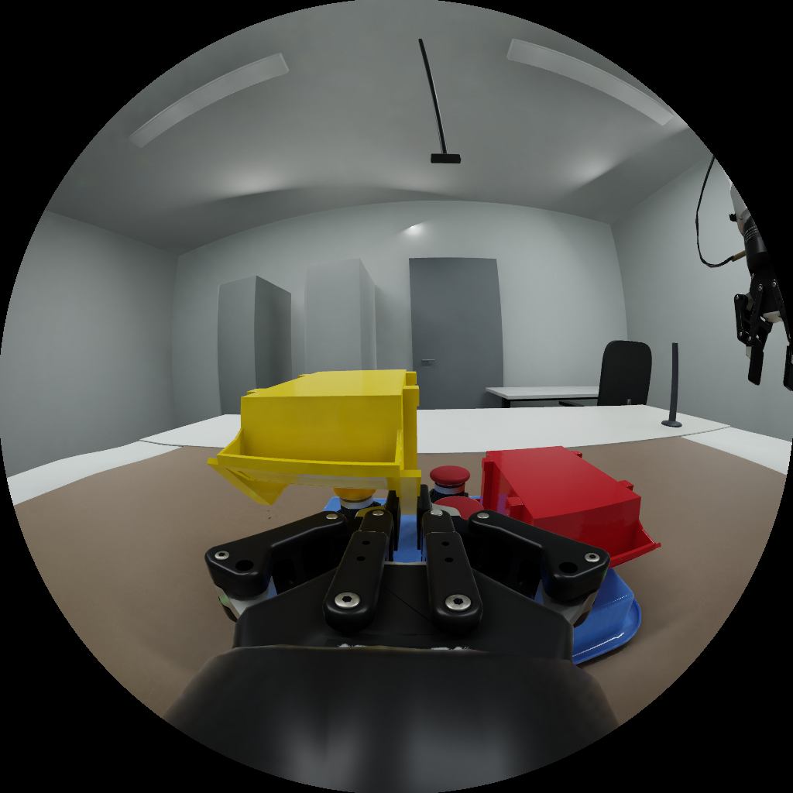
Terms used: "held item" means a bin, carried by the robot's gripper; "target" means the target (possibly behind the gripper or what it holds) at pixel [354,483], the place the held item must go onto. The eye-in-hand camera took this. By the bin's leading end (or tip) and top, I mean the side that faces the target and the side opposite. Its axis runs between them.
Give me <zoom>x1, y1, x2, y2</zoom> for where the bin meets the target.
<zoom>200, 310, 440, 550</zoom>
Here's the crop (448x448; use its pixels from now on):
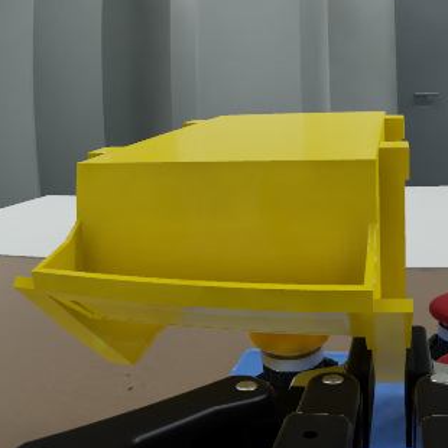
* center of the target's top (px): (289, 324)
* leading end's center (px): (285, 293)
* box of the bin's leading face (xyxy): [107, 240, 407, 385]
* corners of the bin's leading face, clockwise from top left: (222, 240), (402, 241), (407, 385), (107, 363)
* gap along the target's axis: 0.0171 m
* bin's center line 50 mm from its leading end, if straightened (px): (278, 186)
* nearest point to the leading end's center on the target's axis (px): (286, 291)
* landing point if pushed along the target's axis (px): (288, 326)
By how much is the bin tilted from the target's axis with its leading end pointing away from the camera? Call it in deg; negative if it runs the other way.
4
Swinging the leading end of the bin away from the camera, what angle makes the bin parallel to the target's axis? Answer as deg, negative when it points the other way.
-4
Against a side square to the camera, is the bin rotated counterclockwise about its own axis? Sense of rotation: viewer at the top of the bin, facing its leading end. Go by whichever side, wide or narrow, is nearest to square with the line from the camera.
no
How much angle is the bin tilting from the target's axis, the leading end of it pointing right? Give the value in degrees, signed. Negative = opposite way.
0
